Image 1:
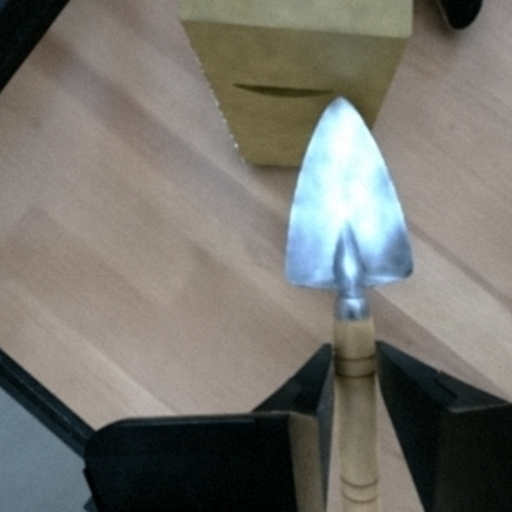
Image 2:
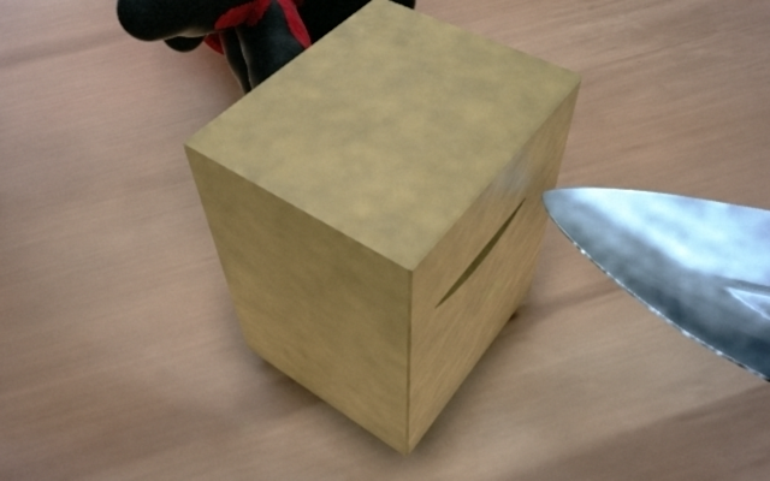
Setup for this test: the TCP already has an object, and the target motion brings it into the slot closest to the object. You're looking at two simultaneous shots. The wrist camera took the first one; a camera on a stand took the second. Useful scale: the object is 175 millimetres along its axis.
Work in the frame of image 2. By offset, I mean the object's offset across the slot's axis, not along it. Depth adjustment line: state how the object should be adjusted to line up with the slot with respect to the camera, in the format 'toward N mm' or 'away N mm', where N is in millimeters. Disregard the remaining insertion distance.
toward 11.2 mm
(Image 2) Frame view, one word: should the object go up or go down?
down
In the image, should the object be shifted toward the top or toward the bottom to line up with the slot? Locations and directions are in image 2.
Toward the bottom
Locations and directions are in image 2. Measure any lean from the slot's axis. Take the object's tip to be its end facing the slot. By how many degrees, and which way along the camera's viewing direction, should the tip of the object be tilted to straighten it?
7.2° away from the camera
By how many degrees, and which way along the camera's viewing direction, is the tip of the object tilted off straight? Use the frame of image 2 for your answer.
7.2° toward the camera
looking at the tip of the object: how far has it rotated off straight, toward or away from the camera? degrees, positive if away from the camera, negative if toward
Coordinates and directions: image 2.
-7.2°
